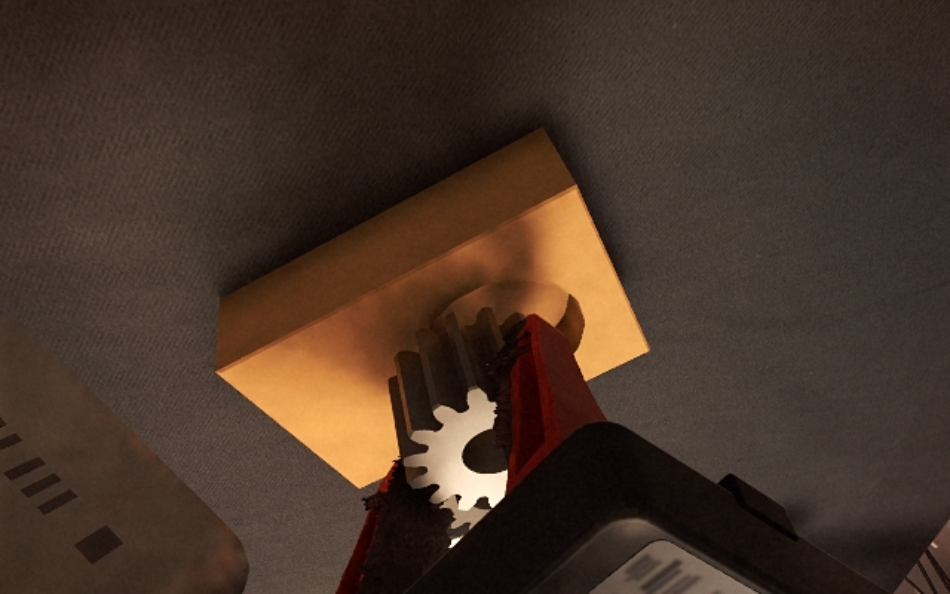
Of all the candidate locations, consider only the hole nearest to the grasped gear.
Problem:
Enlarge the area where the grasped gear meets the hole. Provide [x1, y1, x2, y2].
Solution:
[240, 144, 690, 594]
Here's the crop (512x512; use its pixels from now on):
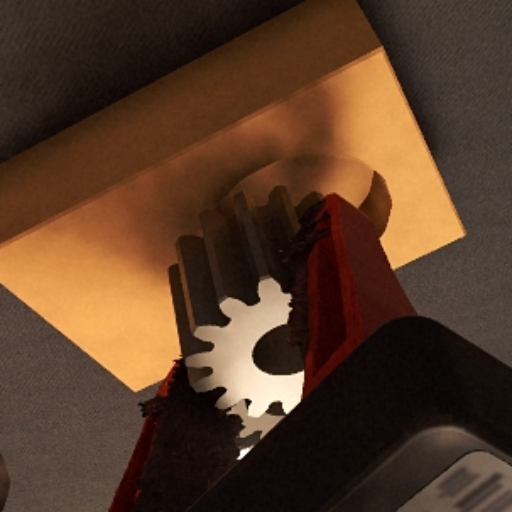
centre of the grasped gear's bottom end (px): (264, 260)
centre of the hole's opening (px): (301, 225)
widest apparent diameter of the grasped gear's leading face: 192 px
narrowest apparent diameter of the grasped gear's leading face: 137 px
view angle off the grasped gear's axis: 45°
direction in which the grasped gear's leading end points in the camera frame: [-0.21, -0.59, 0.78]
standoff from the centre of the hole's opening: 9 mm
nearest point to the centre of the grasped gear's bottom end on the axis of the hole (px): (311, 254)
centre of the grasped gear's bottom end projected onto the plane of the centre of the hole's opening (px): (255, 231)
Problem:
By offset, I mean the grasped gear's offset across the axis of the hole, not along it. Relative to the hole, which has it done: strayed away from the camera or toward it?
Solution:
toward
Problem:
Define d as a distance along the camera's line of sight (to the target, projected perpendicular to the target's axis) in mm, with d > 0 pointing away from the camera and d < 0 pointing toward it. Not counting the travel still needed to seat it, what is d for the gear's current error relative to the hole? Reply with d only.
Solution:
-3
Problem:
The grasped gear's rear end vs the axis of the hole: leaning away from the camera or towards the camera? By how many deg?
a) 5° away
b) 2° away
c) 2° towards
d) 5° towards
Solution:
d
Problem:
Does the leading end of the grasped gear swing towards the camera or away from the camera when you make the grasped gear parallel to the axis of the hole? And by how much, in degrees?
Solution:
towards, 5°
